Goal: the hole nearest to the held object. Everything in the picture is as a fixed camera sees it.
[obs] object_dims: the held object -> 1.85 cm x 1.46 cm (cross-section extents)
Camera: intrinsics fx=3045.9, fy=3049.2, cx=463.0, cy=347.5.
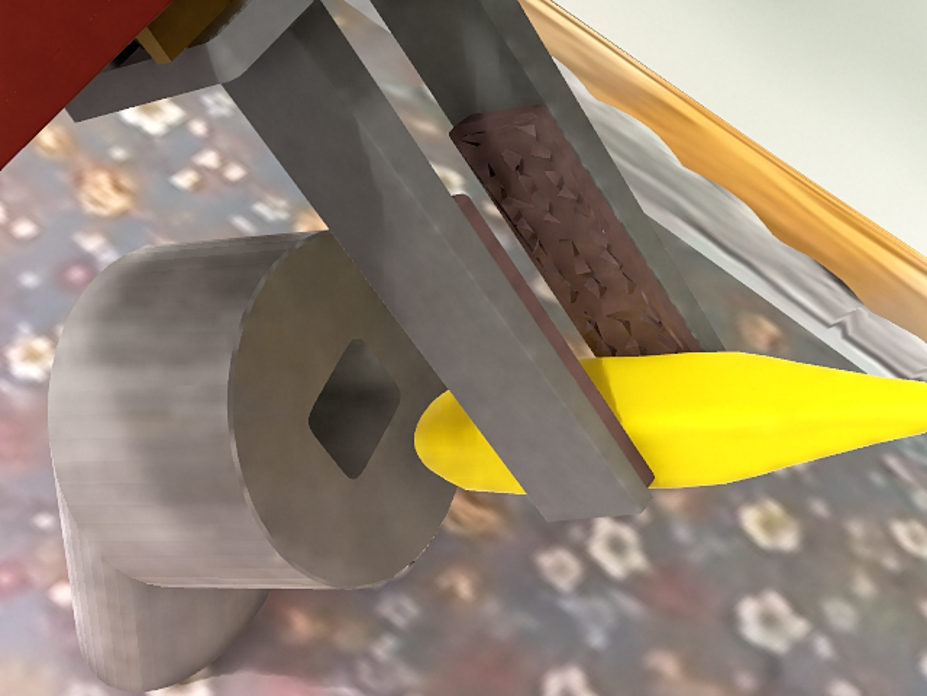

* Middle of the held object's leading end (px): [441, 432]
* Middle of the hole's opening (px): [355, 408]
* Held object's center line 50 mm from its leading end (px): [678, 420]
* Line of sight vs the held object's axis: 45°
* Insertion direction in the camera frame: [-0.77, 0.04, 0.64]
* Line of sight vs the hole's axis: 48°
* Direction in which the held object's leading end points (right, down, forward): [-0.71, 0.05, 0.71]
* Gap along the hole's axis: 15.8 mm
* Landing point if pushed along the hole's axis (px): [368, 434]
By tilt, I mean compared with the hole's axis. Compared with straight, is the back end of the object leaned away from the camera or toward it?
Toward the camera
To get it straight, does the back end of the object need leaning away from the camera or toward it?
Away from the camera
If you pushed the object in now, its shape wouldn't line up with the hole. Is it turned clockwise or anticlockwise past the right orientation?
It's turned clockwise past it.
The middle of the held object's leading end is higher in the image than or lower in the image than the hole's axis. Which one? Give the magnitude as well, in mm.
Lower, 4.4 mm
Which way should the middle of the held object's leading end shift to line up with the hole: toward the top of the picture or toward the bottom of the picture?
Up
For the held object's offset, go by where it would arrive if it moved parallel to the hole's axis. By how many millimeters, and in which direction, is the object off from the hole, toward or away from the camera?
2.9 mm away from the camera
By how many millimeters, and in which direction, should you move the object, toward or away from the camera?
2.9 mm toward the camera
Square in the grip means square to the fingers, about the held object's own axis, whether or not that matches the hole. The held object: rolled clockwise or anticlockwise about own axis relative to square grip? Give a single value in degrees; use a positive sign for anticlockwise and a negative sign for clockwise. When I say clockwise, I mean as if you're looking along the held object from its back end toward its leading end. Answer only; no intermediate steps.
3
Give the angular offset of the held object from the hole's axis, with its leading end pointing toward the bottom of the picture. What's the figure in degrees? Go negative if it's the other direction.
1
